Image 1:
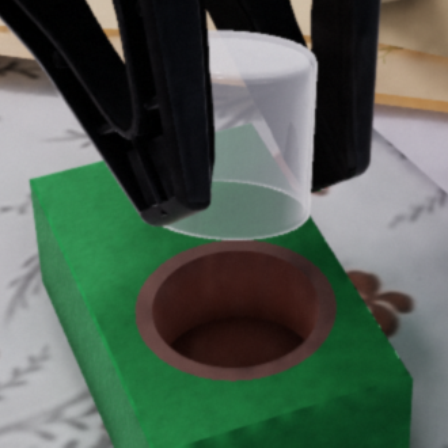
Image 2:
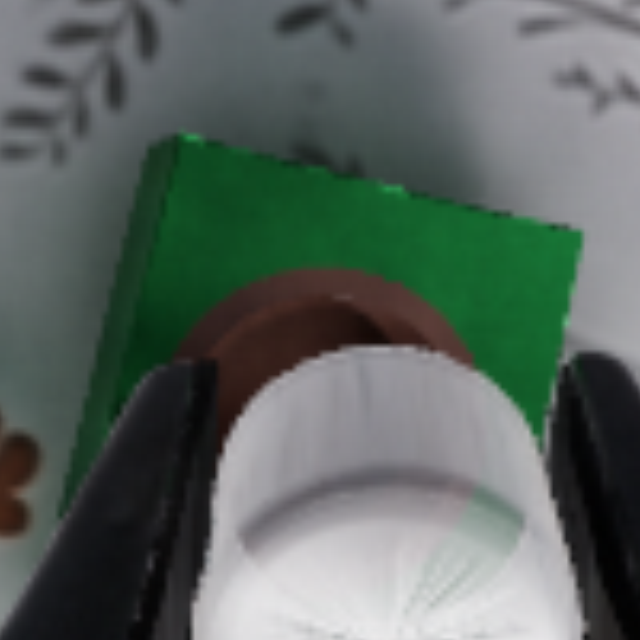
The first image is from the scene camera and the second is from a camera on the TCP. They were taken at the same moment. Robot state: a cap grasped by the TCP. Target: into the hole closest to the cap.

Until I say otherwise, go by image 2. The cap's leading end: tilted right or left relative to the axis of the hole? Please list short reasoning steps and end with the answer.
Leading end at (380, 494)
20 mm back along its center line: (386, 612)
If it were straight, that would be at (464, 544)
The difference has a component of 72.4 px left
At about 14.34 px/mm, that's 72.4 / 14.34 = 5.0 mm
Its back end leans asin(5.0 / 20) = 14° that way, so its leading end points right
Final answer: Right

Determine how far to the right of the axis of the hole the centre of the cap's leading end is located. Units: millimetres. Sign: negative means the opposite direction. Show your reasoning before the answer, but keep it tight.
Leading end at (380, 494), hole at (324, 435)
Gap along the axis ≈ 19.3 mm
Pushed straight in, it lands at (322, 458)
Its miss has a component of 1.8 px left
Scale that way ≈ 10.46 px/mm
Offset = 1.8 / 10.46 = 0.2 mm
Final answer: -0.2

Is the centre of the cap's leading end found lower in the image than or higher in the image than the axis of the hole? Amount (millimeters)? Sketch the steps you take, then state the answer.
Leading end at (380, 494), hole at (324, 435)
Gap along the axis ≈ 19.3 mm
Pushed straight in, it lands at (322, 458)
Its miss has a component of 22.8 px toward the bottom of the picture
Scale that way ≈ 10.3 px/mm
Offset = 22.8 / 10.3 = 2.2 mm
Final answer: Lower, 2.2 mm

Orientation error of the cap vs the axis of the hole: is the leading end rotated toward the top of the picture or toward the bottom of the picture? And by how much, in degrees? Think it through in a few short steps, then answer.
Leading end at (380, 494)
20 mm back along its center line: (386, 612)
If it were straight, that would be at (464, 544)
The difference has a component of 67.2 px toward the bottom of the picture
At about 13.88 px/mm, that's 67.2 / 13.88 = 4.8 mm
Its back end leans asin(4.8 / 20) = 14° that way, so its leading end points toward the top of the picture
Final answer: Up, 14 degrees
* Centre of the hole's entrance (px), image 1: (235, 307)
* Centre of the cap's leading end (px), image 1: (225, 208)
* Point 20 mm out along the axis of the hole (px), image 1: (232, 213)
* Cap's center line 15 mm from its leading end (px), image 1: (230, 116)
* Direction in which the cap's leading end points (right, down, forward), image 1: [-0.07, 0.95, 0.31]
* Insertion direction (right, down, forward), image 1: [-0.01, 0.79, 0.62]
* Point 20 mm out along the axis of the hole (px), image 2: (385, 469)
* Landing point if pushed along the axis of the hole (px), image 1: (229, 298)

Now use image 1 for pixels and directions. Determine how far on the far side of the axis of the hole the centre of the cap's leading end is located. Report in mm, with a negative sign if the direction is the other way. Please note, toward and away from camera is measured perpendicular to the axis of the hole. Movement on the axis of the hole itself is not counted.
2.0

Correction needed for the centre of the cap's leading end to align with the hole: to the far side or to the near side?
Near side
